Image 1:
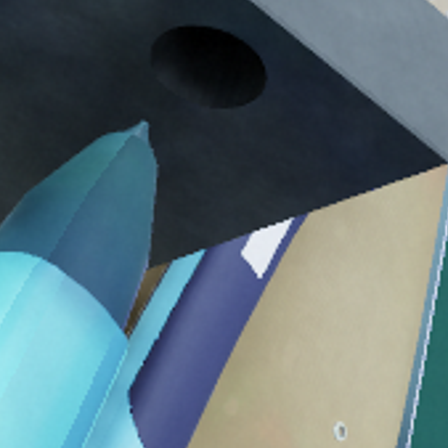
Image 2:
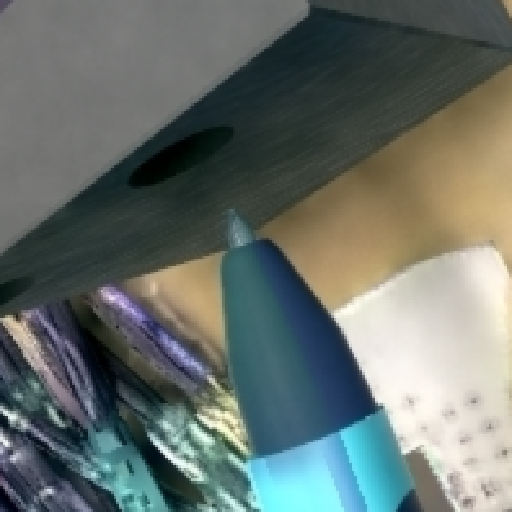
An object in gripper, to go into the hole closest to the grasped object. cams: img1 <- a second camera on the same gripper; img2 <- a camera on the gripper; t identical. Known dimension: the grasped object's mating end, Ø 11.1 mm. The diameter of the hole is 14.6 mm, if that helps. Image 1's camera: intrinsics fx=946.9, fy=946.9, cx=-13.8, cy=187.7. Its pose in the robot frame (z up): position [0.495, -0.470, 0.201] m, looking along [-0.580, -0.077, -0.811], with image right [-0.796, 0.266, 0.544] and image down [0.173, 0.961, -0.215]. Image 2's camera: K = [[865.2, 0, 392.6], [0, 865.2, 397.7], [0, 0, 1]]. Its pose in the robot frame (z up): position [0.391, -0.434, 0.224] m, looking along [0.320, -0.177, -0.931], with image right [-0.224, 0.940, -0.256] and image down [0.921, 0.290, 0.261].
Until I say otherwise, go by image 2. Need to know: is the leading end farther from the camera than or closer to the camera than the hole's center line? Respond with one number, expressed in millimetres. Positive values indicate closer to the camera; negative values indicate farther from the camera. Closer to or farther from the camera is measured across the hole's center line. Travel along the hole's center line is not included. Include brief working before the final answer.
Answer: Image 2: leading end at (231, 210), hole at (181, 157)
Image 1: leading end at (144, 124), hole at (206, 68)
Let g be the gap along the axis, d the offset away from image 2's camera, and s the offset to the right in image 2
s ≈ 2.2 mm
In image 2 it looks 8.7 mm out along the axis: 0.97 g + 0.23 d = 8.7
In image 1 it looks -4.6 mm across the axis (right is positive): -0.85 d + 0.53 s = -4.6
Solving: g = 7.4 mm, d = 6.8 mm
Answer: -6.8
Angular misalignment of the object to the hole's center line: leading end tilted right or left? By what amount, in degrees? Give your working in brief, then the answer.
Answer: Leading end at (231, 210)
30 mm back along its center line: (309, 423)
If it were straight, that would be at (342, 407)
The difference has a component of 36.9 px left
At about 7.4 px/mm, that's 36.9 / 7.4 = 5.0 mm
Its back end leans asin(5.0 / 30) = 10° that way, so its leading end points right
Answer: Right, 10°
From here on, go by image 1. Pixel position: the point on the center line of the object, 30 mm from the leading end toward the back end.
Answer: (39, 301)
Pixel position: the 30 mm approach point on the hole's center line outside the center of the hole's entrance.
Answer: (127, 269)
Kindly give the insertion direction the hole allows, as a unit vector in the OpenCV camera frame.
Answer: [0.40, -0.79, 0.47]
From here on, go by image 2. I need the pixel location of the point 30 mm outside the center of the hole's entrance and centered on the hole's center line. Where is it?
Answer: (302, 370)
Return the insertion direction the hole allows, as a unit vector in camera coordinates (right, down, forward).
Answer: [-0.48, -0.87, -0.11]
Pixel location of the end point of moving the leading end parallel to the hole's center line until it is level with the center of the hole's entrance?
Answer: (203, 160)
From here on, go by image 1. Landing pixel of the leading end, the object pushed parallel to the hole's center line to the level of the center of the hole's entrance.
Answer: (162, 82)
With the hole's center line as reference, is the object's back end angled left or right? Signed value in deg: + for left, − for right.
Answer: +6
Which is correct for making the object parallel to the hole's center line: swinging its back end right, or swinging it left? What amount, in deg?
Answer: Right, 6°
